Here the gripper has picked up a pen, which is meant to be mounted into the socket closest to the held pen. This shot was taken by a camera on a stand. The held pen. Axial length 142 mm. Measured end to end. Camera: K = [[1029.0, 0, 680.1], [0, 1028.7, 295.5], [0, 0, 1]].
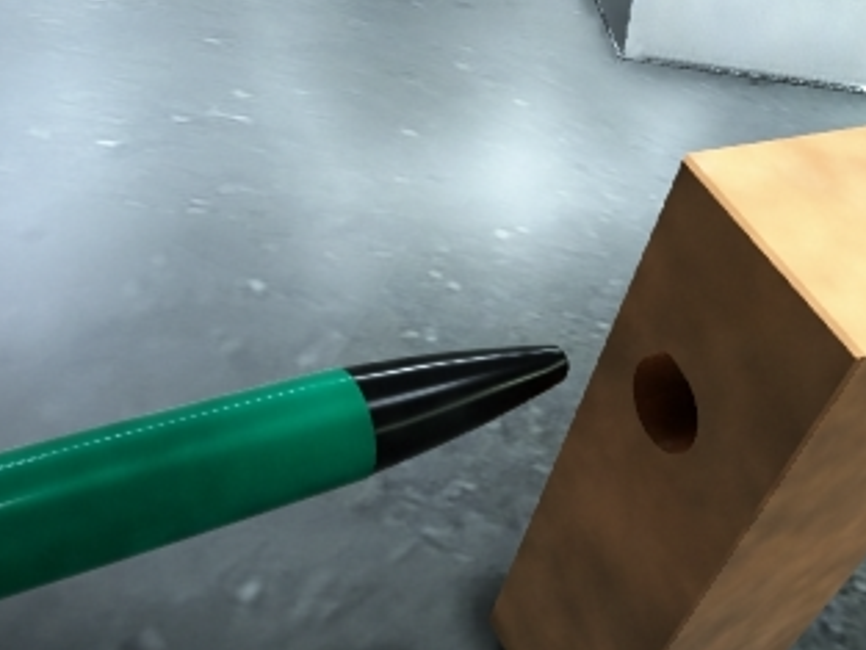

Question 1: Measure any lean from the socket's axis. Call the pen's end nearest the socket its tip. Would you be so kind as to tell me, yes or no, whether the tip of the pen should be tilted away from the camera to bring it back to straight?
No
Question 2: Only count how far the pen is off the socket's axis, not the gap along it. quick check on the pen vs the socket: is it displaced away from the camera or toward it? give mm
away from the camera, 2 mm
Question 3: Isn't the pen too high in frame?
Yes
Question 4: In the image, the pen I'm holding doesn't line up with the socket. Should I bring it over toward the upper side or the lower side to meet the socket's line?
lower
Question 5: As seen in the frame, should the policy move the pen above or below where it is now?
Below
